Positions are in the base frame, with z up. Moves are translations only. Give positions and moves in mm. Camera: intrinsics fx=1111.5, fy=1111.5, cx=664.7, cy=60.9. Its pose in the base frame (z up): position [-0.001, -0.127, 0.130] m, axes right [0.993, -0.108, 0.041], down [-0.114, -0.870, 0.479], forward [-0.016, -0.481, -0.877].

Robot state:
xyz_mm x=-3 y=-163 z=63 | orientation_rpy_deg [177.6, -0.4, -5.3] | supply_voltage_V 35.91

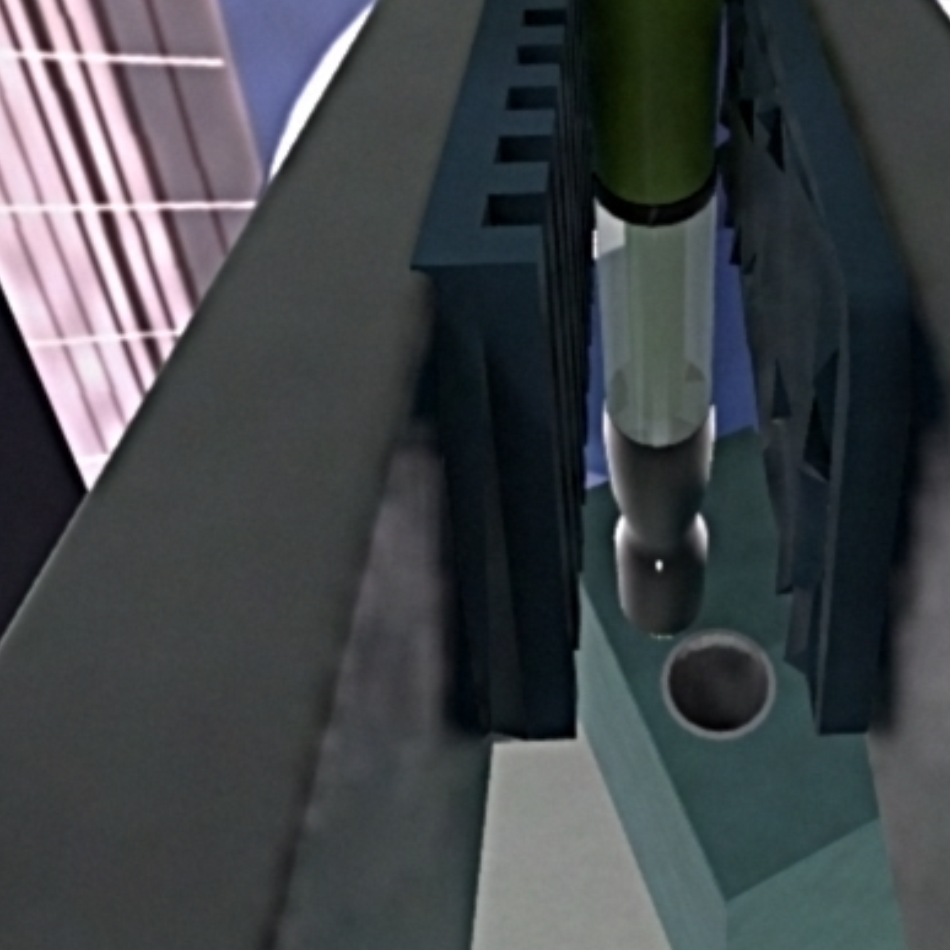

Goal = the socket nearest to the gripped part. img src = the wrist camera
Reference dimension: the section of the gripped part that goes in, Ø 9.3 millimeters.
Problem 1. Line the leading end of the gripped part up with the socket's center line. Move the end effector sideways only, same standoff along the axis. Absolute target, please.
x=3 y=-164 z=64

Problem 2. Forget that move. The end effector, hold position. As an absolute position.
x=-3 y=-163 z=63
